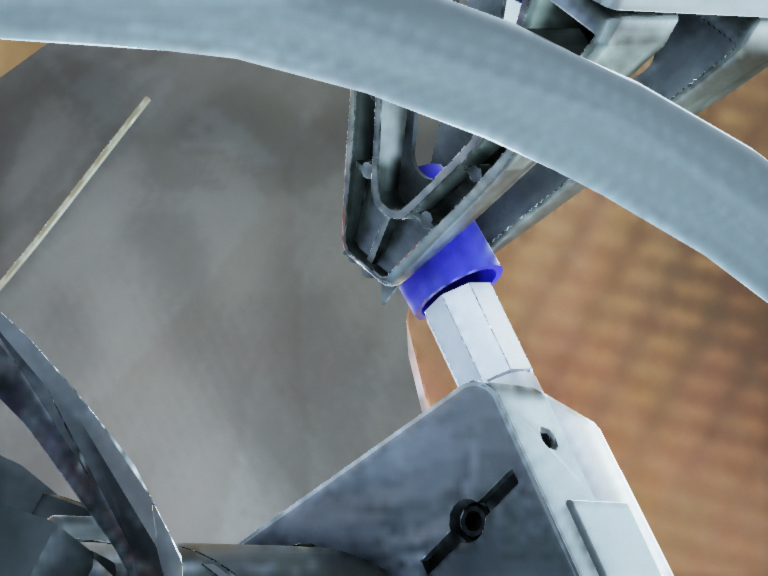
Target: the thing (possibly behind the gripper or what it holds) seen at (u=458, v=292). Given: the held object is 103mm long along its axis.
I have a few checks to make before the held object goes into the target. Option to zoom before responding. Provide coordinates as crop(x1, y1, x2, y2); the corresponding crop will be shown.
crop(380, 230, 550, 400)
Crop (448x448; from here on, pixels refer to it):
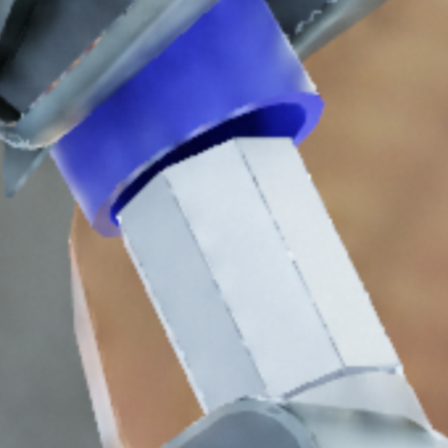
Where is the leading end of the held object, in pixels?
(207, 191)
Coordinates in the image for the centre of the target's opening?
(207, 164)
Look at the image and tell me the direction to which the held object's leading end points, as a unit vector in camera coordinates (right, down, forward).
[-0.39, -0.82, 0.42]
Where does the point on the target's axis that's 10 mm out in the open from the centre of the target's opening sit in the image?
(277, 288)
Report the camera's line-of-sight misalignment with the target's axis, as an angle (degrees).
74 degrees
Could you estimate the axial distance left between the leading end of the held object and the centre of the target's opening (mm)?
2.0 mm
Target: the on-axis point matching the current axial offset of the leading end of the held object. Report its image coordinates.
(221, 189)
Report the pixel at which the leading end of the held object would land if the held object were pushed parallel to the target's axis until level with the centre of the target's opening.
(193, 166)
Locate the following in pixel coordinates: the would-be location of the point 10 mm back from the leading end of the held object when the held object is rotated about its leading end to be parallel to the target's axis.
(278, 316)
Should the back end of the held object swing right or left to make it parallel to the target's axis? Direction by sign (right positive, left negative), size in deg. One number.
3
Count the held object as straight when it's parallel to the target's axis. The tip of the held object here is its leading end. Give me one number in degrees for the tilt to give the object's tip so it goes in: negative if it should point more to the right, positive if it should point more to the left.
+3°
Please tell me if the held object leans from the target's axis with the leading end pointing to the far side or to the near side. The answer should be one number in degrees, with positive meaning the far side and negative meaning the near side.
8
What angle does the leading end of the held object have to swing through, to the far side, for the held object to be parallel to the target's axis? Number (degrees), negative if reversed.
-8
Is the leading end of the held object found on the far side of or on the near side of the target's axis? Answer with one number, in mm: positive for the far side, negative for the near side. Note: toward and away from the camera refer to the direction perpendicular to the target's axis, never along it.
-1.3
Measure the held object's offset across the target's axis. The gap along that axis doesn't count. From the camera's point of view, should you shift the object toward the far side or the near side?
The far side
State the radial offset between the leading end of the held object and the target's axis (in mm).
1.6 mm
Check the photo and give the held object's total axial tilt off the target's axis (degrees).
8 degrees
